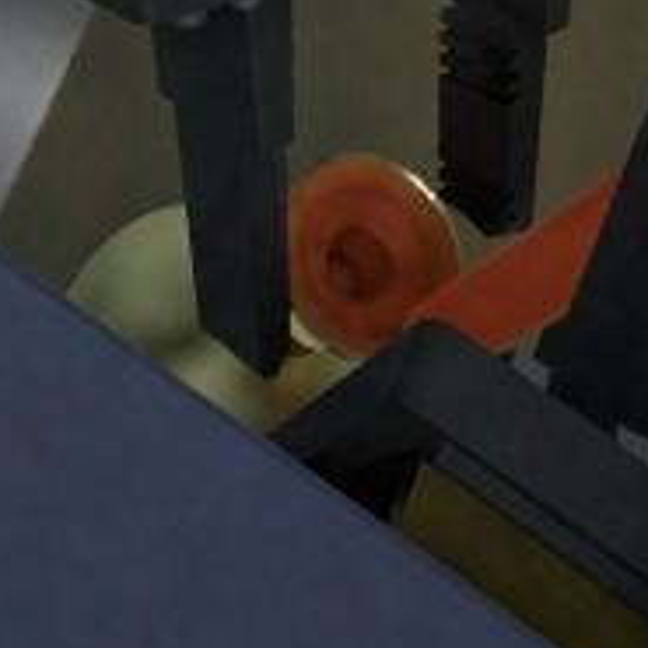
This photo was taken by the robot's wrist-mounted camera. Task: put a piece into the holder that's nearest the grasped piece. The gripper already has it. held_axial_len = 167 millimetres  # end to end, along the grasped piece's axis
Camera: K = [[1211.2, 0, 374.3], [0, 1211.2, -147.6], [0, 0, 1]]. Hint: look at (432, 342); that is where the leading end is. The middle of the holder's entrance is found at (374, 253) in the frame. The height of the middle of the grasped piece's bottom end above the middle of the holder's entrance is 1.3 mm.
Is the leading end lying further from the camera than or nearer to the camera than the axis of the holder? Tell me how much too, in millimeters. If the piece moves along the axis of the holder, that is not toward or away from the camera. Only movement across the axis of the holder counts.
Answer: 0.5 mm further
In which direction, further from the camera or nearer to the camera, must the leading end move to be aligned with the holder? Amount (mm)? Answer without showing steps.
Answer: 0.5 mm nearer
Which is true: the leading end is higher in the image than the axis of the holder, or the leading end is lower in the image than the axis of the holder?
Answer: Lower
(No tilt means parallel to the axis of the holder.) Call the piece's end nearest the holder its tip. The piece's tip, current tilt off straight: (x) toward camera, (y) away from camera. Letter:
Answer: y
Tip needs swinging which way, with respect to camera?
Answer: Toward the camera.
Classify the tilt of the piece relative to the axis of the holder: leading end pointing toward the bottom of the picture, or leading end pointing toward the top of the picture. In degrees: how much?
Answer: 1.6° down
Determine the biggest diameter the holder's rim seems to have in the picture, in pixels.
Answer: 198
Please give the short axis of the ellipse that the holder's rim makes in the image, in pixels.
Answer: 159
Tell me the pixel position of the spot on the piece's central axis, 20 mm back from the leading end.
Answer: (495, 302)
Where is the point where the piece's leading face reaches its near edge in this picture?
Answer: (406, 360)
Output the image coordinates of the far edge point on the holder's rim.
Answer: (440, 215)
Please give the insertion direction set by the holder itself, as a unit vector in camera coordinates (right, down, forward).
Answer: [-0.46, 0.56, 0.69]
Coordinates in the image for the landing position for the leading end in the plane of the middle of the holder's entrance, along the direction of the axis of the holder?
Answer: (428, 344)
